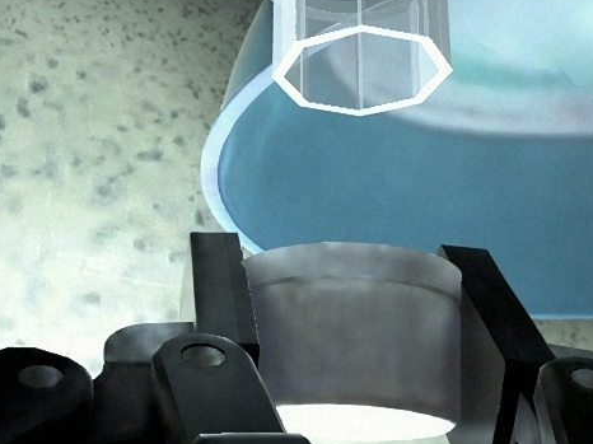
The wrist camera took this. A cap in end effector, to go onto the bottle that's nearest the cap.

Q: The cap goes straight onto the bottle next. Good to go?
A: Not yet. Swing the cap's rear end 7° to the near side, pivoting on its leading end. Shift the cap 2.8 mm right and 1.3 mm to the near side. Then push it straight on.

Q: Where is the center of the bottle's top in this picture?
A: [360, 74]

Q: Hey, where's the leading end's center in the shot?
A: [345, 271]

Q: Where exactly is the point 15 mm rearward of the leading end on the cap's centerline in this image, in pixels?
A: [344, 375]

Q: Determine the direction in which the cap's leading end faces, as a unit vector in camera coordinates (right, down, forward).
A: [0.07, -0.96, 0.28]

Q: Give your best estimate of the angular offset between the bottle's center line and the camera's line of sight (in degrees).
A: 59

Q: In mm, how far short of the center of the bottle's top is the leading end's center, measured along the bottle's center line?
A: 31.7 mm

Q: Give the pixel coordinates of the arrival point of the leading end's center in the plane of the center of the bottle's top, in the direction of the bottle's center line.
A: [342, 79]

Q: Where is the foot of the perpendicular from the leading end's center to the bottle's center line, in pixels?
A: [365, 267]

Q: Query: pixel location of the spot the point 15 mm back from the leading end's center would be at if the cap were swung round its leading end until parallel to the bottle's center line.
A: [347, 372]

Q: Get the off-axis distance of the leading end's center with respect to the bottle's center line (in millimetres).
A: 3.1

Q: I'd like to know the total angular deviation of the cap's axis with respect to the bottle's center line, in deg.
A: 7
